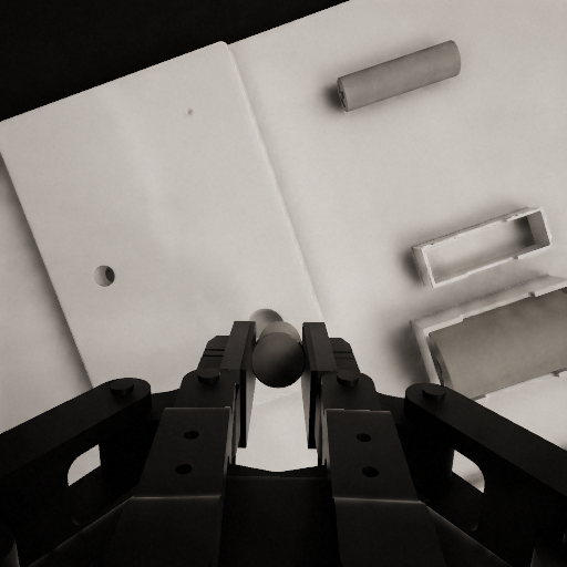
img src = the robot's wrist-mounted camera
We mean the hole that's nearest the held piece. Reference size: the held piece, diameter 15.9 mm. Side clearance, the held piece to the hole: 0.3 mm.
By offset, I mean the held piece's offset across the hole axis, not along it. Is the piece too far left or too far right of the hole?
right
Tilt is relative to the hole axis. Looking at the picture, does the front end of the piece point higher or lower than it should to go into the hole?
lower
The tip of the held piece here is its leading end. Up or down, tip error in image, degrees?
Down 7°
